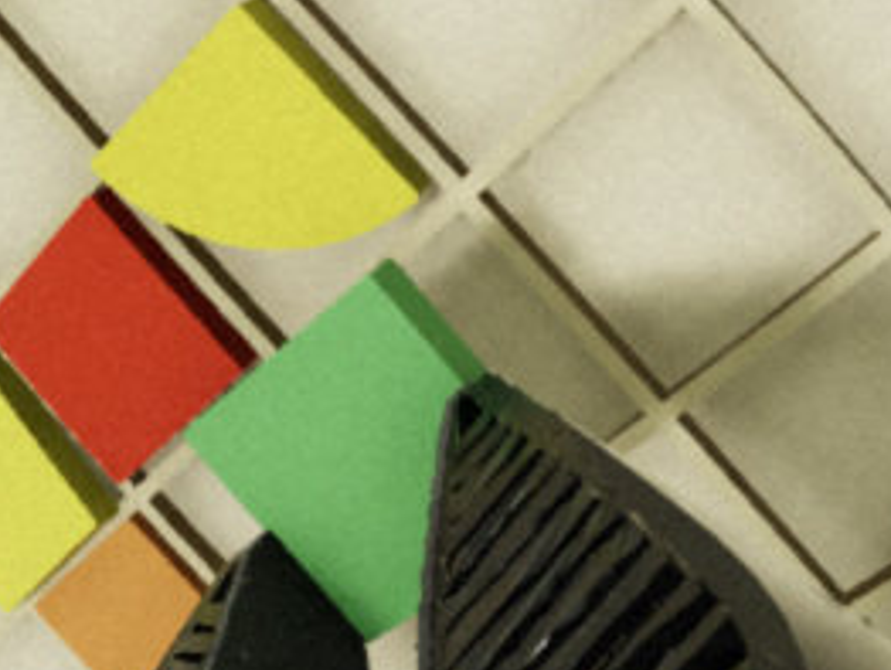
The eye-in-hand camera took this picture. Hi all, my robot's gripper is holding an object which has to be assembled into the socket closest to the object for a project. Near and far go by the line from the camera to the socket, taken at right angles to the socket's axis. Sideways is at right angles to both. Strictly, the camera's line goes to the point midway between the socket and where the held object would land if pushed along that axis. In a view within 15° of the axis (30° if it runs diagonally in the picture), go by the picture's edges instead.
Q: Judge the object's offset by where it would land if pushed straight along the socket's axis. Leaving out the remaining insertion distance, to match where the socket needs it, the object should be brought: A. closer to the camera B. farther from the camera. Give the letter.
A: B
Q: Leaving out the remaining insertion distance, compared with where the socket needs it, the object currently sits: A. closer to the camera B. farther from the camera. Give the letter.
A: A
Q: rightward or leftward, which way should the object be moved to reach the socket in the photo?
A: rightward
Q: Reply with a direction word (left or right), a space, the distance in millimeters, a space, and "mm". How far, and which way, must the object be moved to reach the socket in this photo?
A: right 1.9 mm
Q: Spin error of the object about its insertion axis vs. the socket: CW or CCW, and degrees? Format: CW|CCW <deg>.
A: CW 2.0
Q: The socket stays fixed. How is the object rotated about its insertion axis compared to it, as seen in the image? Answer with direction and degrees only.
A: clockwise 2.0 degrees
